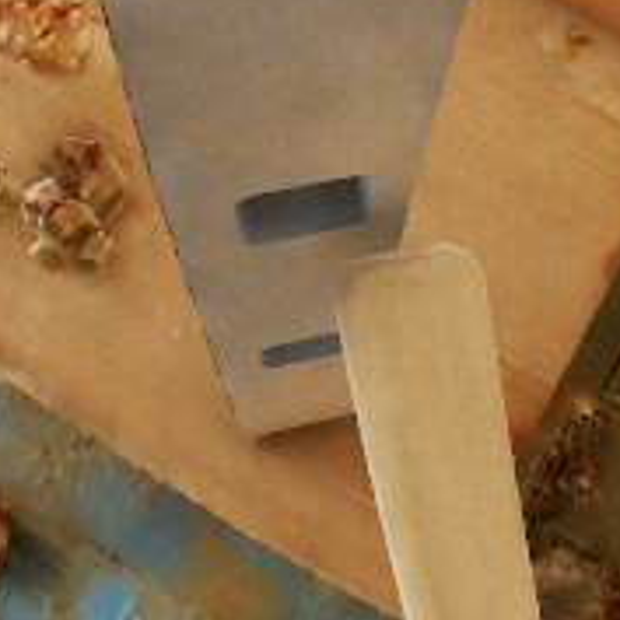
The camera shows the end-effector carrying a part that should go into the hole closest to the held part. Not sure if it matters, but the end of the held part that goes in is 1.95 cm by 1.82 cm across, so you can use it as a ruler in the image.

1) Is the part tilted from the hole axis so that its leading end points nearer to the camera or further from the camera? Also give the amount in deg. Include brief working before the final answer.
If it were straight, the part would be seen about 73° from end-on
It's seen about 100° from end-on
Its rear end leans 100 - 73 = 27° further from the camera, so its leading end points nearer to the camera
Answer: Nearer, 27 deg
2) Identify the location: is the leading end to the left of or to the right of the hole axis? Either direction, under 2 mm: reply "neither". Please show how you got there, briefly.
Leading end at (401, 257), hole at (307, 211)
Gap along the axis ≈ 9.2 mm
Pushed straight in, it lands at (386, 197)
Its miss has a component of 80.4 px to the right
Scale that way ≈ 7.09 px/mm
Offset = 80.4 / 7.09 = 11.3 mm
Answer: Right
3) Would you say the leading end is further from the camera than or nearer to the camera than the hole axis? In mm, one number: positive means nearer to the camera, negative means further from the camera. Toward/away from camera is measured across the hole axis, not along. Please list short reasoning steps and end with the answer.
Leading end at (401, 257), hole at (307, 211)
Gap along the axis ≈ 9.2 mm
Pushed straight in, it lands at (386, 197)
Its miss has a component of 4.5 px further from the camera
Scale that way ≈ 2.55 px/mm
Offset = 4.5 / 2.55 = 1.8 mm
Answer: -1.8
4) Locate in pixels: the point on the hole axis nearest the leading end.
(320, 273)
